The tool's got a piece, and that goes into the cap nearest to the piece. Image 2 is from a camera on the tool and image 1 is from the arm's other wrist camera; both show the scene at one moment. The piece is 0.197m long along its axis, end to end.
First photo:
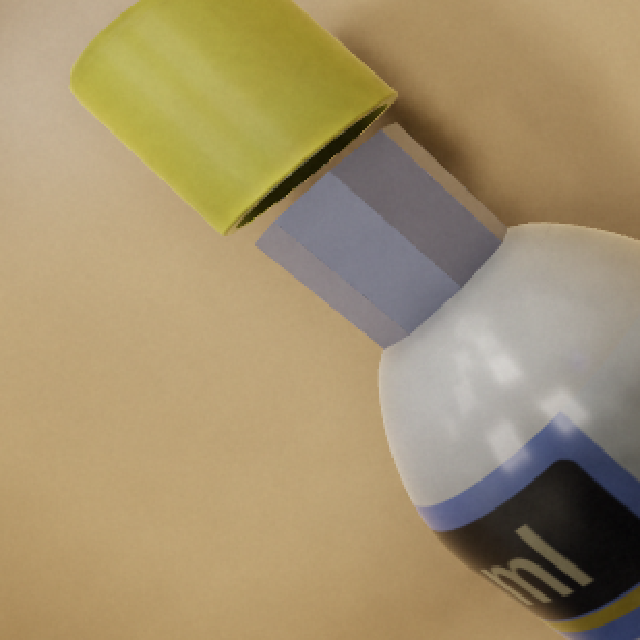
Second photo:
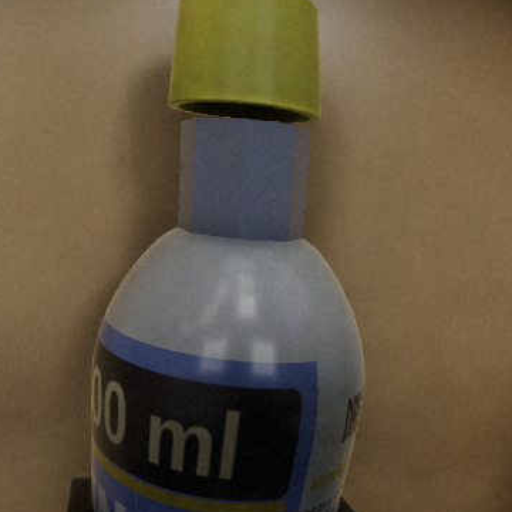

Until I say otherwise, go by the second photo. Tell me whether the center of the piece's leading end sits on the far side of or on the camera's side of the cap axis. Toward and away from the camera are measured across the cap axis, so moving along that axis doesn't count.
camera's side
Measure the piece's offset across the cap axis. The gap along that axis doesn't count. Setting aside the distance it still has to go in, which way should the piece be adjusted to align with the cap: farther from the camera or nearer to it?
Farther
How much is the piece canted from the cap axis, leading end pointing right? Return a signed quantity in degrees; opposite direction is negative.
-1.4
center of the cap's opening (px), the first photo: (315, 164)
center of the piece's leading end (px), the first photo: (327, 180)
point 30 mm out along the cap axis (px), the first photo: (459, 295)
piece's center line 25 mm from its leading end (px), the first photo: (451, 289)
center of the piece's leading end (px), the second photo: (245, 124)
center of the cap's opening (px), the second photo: (244, 112)
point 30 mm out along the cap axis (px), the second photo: (234, 241)
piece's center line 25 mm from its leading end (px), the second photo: (239, 234)
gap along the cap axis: 3.1 mm
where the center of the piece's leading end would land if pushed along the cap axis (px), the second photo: (246, 111)
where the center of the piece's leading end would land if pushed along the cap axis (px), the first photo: (311, 166)
